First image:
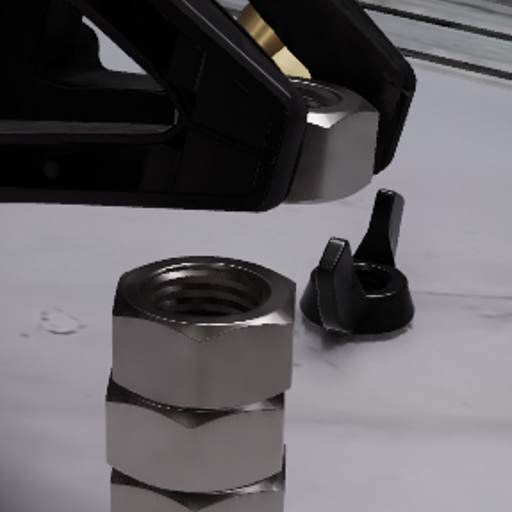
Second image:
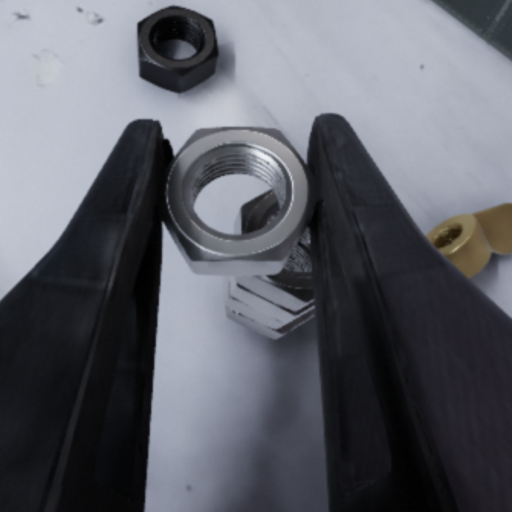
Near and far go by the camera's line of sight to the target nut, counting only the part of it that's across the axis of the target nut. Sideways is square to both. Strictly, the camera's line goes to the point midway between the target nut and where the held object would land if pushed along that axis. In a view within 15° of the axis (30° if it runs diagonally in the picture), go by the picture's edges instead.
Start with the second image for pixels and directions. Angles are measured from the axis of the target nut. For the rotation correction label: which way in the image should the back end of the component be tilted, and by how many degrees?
Right, 5°

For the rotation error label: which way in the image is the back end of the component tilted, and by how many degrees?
Left, 5°

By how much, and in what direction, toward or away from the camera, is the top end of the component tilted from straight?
4° toward the camera

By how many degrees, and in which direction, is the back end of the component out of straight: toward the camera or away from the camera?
4°, toward the camera

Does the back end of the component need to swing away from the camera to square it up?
Yes

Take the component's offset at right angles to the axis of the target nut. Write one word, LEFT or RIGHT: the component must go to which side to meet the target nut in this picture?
RIGHT

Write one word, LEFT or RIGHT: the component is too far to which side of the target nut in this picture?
LEFT
